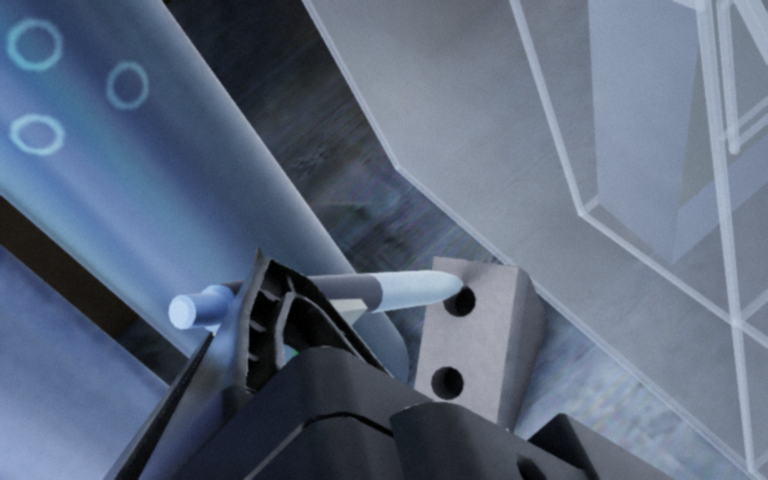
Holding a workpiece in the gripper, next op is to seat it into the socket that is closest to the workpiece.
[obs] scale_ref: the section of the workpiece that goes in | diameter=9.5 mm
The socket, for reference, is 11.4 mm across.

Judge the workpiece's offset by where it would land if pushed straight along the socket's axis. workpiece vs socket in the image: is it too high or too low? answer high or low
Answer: high
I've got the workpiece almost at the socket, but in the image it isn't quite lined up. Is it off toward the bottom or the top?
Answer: top
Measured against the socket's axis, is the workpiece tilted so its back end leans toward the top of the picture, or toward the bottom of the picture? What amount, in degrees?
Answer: 6° down
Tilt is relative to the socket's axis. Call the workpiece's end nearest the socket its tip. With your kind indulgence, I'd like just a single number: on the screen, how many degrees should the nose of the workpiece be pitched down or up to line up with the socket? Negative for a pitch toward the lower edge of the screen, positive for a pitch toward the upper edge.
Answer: -6°
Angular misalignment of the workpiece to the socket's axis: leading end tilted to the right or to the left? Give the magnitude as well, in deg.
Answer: 9° right
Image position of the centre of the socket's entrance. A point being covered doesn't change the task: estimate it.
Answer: (459, 300)
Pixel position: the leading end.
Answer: (459, 284)
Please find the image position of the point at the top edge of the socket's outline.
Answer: (459, 284)
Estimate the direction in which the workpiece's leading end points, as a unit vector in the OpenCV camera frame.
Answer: [0.43, 0.02, 0.90]
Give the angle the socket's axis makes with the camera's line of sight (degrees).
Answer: 11
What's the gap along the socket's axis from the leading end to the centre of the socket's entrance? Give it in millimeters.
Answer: Can't tell exactly from nearly end-on: roughly 0 to 22 mm. A look from the side would help.
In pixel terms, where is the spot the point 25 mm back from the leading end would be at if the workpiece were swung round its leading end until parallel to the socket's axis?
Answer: (444, 278)
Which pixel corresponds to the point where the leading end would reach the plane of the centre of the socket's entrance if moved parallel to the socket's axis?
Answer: (460, 284)
